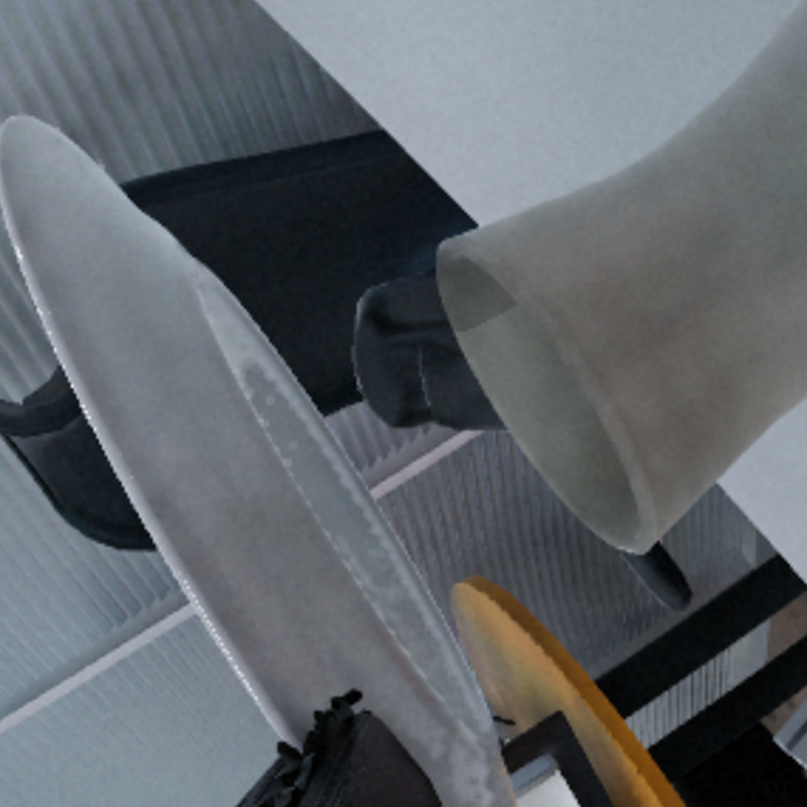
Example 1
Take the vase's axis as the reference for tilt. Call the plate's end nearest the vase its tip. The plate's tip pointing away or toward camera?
toward
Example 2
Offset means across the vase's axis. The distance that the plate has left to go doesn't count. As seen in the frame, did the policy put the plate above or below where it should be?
Above
